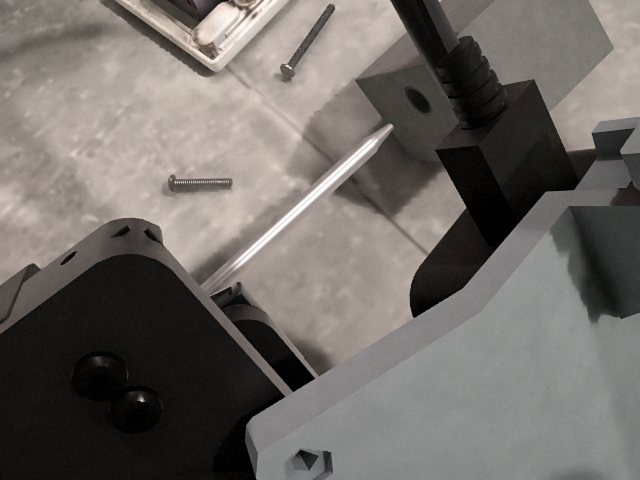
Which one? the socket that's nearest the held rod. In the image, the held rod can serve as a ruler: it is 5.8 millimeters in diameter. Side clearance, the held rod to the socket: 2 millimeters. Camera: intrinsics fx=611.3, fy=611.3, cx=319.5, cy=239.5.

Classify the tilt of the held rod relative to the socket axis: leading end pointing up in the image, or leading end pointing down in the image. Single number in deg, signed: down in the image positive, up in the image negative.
1
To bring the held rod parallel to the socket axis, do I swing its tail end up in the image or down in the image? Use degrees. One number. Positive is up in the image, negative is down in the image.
-1
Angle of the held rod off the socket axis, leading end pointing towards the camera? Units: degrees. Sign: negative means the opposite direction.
-7
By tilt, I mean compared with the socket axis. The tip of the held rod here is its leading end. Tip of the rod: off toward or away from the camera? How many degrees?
Away, 7°
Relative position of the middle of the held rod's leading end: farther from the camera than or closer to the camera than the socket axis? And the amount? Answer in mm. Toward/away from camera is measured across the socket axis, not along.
Closer, 0.1 mm
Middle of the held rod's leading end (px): [390, 126]
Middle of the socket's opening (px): [418, 101]
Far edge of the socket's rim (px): [413, 105]
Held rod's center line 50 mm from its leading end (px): [276, 230]
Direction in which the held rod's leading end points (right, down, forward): [0.70, -0.66, 0.27]
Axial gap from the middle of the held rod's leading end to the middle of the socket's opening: 12.4 mm
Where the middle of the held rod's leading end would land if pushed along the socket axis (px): [418, 100]
